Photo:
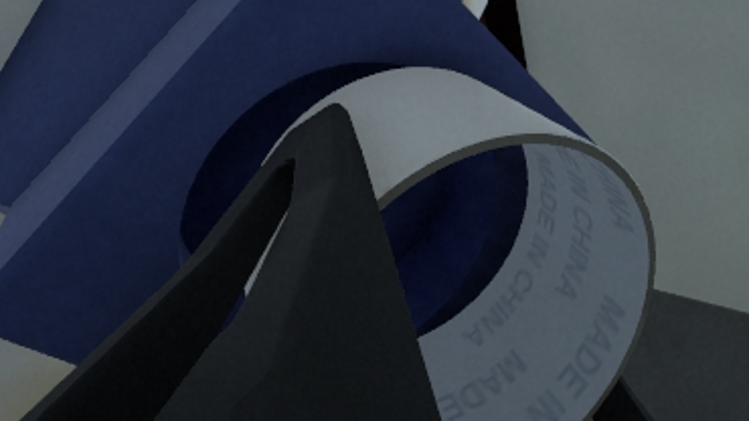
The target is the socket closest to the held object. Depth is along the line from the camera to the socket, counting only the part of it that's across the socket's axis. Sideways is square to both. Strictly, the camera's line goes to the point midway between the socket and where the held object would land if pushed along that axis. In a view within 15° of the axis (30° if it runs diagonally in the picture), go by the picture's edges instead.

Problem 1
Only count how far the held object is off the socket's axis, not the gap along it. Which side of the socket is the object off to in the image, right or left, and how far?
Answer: Right, 9.3 mm
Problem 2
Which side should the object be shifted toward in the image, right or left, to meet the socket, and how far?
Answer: Left, 9.3 mm
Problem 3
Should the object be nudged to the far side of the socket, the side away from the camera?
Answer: No
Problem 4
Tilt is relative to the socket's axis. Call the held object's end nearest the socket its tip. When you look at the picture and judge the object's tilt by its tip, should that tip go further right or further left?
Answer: The tip should go further left.
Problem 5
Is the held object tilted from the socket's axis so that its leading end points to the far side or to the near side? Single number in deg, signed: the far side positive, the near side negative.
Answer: 0.0
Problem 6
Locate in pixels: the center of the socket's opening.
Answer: (358,220)
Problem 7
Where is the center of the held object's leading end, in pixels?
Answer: (403,218)
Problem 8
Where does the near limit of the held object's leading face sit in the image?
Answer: (316,102)
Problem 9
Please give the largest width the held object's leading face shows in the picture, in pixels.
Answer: 325
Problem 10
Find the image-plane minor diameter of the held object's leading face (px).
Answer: 258
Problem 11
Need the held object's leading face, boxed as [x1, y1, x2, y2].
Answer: [239, 67, 534, 357]
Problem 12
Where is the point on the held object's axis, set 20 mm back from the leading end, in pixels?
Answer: (436,261)
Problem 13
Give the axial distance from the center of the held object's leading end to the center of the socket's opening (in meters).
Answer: 0.0035
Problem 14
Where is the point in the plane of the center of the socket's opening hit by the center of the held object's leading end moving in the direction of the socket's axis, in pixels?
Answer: (398,212)
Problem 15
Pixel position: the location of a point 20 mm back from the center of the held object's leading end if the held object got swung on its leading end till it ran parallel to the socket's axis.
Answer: (439,259)
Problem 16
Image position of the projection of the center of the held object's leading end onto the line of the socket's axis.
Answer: (362,227)
